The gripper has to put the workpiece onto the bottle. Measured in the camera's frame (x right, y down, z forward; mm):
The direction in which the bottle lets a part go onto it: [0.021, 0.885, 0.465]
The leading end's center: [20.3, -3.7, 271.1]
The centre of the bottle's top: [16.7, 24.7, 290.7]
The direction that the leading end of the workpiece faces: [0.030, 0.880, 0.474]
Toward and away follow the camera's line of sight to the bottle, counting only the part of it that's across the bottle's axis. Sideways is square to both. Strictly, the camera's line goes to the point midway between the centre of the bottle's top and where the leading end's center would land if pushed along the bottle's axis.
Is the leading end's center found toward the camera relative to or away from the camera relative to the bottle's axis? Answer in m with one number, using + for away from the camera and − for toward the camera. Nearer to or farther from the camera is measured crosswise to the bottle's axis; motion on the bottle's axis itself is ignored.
-0.004
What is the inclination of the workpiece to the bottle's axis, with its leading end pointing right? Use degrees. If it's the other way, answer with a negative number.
0
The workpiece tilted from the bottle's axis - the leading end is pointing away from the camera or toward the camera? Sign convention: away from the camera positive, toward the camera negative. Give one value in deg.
1
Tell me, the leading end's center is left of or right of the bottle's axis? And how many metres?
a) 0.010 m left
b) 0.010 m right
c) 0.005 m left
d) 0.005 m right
d
